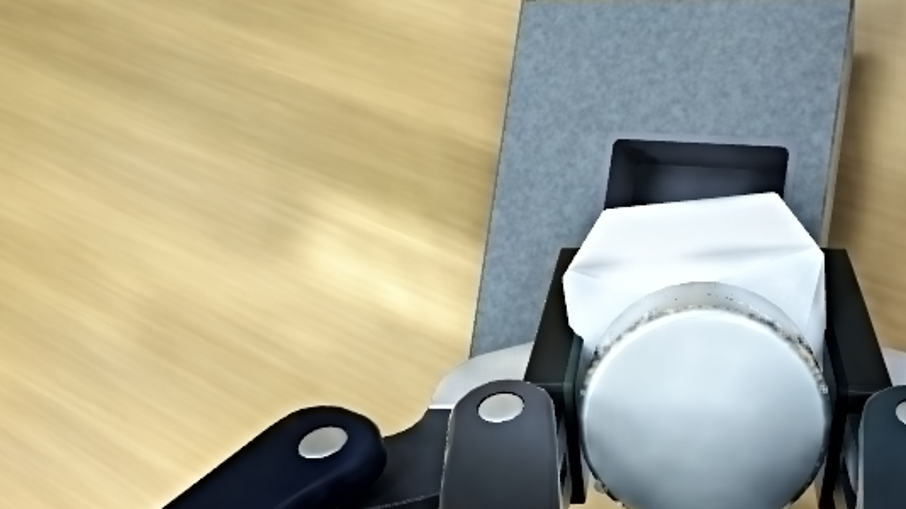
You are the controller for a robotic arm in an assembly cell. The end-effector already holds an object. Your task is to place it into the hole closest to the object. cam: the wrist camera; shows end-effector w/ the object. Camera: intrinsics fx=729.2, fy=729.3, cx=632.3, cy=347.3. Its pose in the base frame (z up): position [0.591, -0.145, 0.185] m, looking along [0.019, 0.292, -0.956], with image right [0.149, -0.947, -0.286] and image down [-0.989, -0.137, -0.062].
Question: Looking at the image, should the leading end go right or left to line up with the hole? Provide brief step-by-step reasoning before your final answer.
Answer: Leading end at (696, 285), hole at (686, 231)
Gap along the axis ≈ 14.3 mm
Pushed straight in, it lands at (709, 295)
Its miss has a component of 22.7 px right
Scale that way ≈ 4.43 px/mm
Offset = 22.7 / 4.43 = 5.1 mm
So: Left
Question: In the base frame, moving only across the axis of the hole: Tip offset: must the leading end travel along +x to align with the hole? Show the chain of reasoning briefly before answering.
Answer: Move right ≈ -5.1 mm, along [0.16, -0.99, 0.00]
Move down in the image ≈ -14.5 mm, along [-0.99, -0.16, 0.00]
x: -5.1 × 0.16 + -14.5 × -0.99 = 13.5 mm
So: Yes
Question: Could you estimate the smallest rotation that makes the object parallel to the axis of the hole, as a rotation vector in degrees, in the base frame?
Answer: [-15, 22, 0]
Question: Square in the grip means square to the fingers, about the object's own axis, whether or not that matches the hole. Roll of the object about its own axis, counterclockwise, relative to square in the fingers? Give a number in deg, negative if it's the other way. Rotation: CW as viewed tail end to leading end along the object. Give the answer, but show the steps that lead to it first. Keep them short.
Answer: Across its leading end, its midline runs from (611, 293) to (782, 278)
Square in the fingers, that would run from (610, 285) to (782, 286)
So it's rolled about 6° counterclockwise
So: 6
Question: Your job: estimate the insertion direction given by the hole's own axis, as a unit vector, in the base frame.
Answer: [0.00, 0.00, -1.00]
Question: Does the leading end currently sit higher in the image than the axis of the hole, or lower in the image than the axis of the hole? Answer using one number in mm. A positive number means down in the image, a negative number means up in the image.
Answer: 14.5
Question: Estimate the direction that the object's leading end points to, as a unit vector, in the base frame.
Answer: [0.37, 0.26, -0.89]
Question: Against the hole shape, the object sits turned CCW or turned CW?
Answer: CCW
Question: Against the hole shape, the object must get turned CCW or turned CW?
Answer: CW
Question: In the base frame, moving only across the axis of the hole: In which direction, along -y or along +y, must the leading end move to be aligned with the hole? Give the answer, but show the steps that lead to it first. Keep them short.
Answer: Move right ≈ -5.1 mm, along [0.16, -0.99, 0.00]
Move down in the image ≈ -14.5 mm, along [-0.99, -0.16, 0.00]
y: -5.1 × -0.99 + -14.5 × -0.16 = 7.4 mm
So: +y
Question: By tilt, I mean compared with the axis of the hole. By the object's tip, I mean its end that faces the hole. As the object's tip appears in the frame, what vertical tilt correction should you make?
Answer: Tip tilted down
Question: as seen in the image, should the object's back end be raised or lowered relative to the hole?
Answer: it should be raised.
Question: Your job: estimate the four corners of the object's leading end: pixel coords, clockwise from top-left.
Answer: (600, 208), (779, 190), (786, 358), (621, 371)
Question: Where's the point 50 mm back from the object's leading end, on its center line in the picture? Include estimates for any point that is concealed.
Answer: (700, 383)
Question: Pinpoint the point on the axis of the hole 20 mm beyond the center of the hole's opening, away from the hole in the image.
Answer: (664, 209)
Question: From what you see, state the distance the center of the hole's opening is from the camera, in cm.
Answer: 16.6 cm
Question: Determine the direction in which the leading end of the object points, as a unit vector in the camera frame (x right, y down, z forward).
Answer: [0.07, -0.35, 0.93]
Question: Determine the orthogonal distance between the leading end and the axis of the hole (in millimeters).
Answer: 15.4 mm
